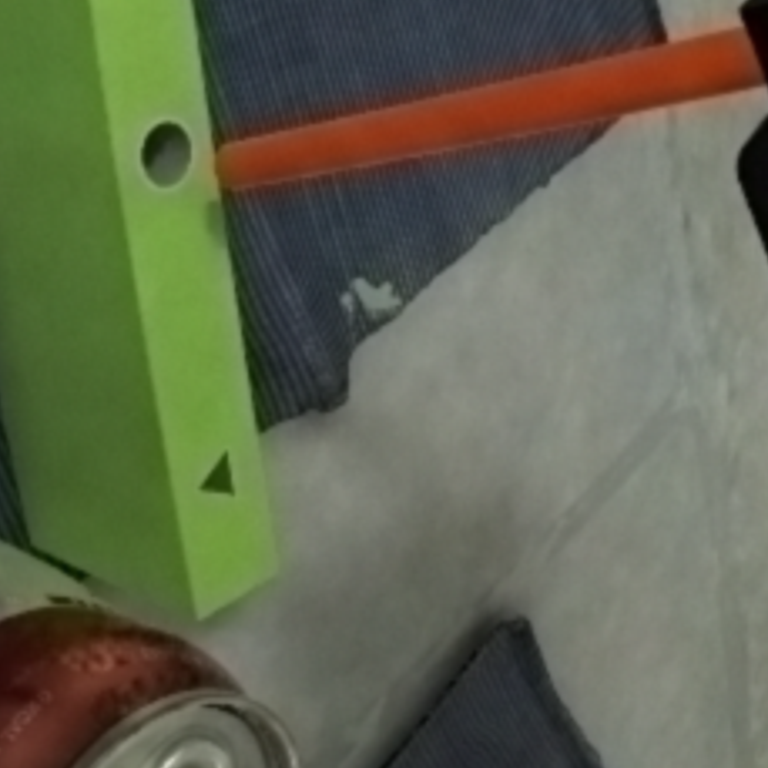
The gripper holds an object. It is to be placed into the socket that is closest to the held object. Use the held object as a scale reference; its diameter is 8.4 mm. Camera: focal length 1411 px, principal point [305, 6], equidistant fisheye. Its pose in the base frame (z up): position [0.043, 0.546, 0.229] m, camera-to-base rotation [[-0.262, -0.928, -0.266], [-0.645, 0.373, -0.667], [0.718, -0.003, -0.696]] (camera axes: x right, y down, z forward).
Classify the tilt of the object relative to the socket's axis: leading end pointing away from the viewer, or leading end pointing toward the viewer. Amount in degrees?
Away, 4°
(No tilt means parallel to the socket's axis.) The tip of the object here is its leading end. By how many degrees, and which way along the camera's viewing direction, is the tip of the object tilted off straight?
4° away from the camera
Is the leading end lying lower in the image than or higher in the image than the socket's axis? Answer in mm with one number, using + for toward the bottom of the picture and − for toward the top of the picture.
1
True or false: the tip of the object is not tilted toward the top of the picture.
True
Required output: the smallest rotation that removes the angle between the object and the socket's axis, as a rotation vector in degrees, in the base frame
[-3, -12, 0]
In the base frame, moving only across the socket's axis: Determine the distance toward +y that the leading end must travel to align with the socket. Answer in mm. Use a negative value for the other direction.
-2
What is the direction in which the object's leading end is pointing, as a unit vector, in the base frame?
[-0.21, 0.04, -0.98]
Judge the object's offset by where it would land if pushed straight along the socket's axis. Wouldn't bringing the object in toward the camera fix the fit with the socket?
No
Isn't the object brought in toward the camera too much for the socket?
Yes
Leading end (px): [230, 167]
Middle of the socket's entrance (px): [166, 154]
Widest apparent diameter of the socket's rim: 65 px
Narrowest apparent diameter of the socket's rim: 49 px
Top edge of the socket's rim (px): [170, 122]
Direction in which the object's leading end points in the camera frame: [-0.68, 0.21, 0.71]
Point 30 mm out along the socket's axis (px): [277, 166]
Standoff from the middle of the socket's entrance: 20 mm
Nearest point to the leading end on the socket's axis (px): [237, 162]
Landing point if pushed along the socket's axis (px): [159, 158]
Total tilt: 12°
